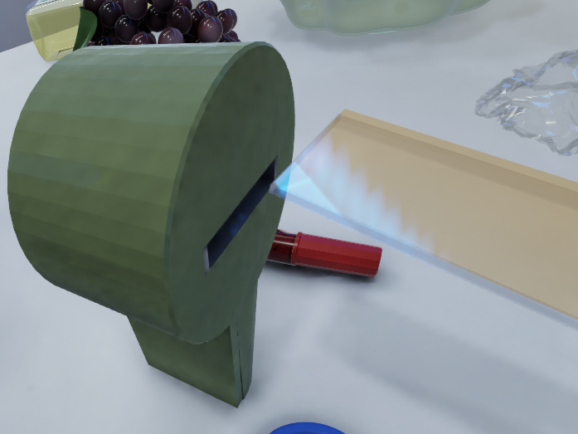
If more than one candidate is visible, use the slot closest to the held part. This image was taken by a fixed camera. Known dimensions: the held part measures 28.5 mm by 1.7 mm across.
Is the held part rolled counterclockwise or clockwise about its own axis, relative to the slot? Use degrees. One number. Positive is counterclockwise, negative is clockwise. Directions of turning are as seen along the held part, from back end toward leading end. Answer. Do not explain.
4
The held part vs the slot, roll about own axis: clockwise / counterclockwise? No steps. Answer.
Counterclockwise
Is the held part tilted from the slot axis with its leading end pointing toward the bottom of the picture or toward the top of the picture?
Up
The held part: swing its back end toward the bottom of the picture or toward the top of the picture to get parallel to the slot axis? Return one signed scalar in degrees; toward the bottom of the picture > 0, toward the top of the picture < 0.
-13
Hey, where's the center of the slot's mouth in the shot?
(245, 209)
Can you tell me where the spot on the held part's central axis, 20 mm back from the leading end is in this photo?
(422, 189)
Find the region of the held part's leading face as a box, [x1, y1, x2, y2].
[268, 108, 343, 192]
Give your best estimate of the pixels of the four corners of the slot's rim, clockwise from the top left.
(275, 158), (273, 181), (209, 269), (207, 245)
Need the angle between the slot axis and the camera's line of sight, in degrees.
70
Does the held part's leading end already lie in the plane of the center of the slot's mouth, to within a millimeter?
No
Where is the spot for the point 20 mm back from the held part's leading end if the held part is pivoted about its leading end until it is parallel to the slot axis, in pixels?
(436, 161)
